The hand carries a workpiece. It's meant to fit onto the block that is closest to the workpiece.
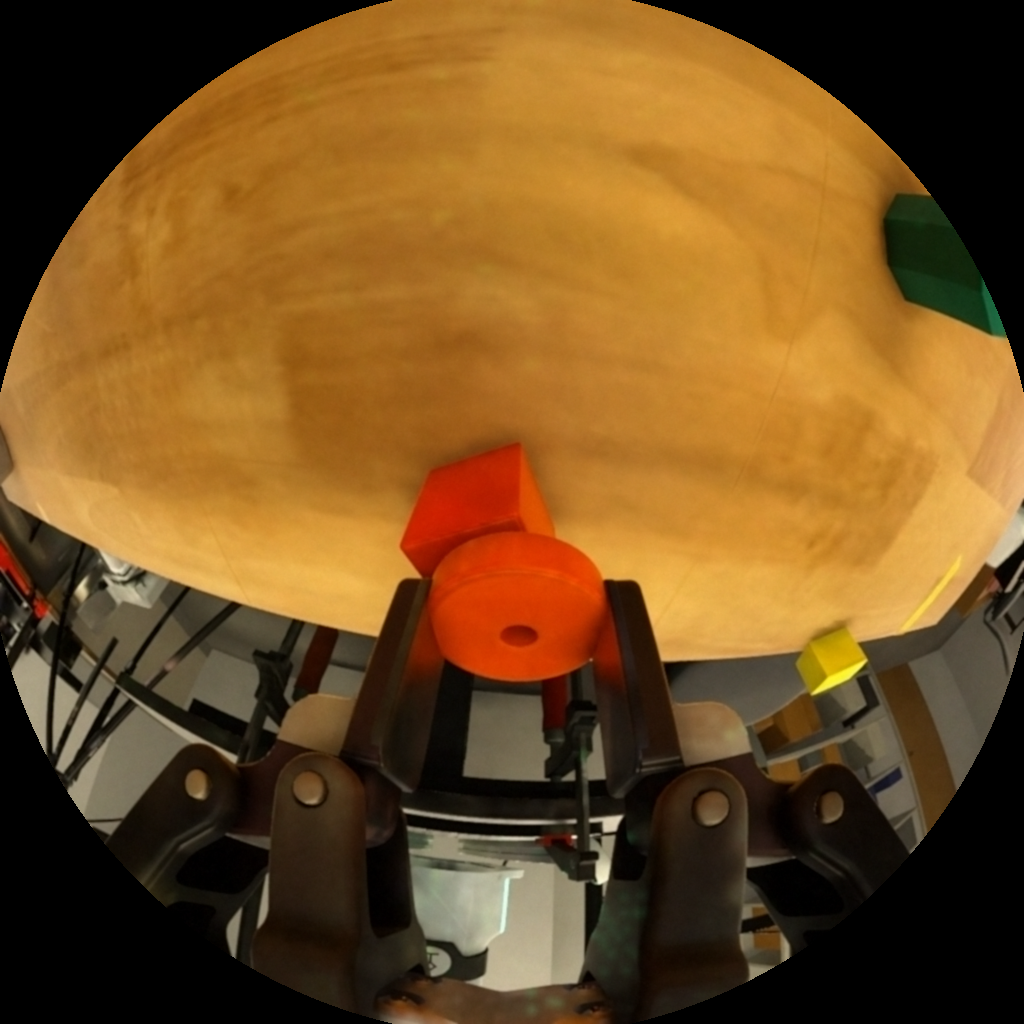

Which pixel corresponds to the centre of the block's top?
(484, 583)

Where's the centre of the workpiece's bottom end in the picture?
(517, 598)

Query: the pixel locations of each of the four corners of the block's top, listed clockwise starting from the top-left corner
(395, 546), (518, 512), (563, 612), (461, 631)

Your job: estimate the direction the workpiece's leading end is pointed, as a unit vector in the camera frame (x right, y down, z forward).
[0.04, -0.56, 0.83]

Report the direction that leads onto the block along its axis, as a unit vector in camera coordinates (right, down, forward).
[0.04, -0.60, 0.80]

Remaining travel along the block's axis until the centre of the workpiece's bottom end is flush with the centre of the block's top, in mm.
5.6 mm

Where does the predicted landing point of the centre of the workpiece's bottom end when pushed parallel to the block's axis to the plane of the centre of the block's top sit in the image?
(518, 579)

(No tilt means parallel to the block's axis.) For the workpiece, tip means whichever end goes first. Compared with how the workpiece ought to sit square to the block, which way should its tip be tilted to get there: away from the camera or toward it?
Toward it

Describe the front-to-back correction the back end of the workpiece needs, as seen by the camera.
Leaning away from the camera

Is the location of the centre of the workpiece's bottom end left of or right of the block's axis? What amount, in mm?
7.6 mm right

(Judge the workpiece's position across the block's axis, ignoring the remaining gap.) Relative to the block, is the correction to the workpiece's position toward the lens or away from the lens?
Away from the lens

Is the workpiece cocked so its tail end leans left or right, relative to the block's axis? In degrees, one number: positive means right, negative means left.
0
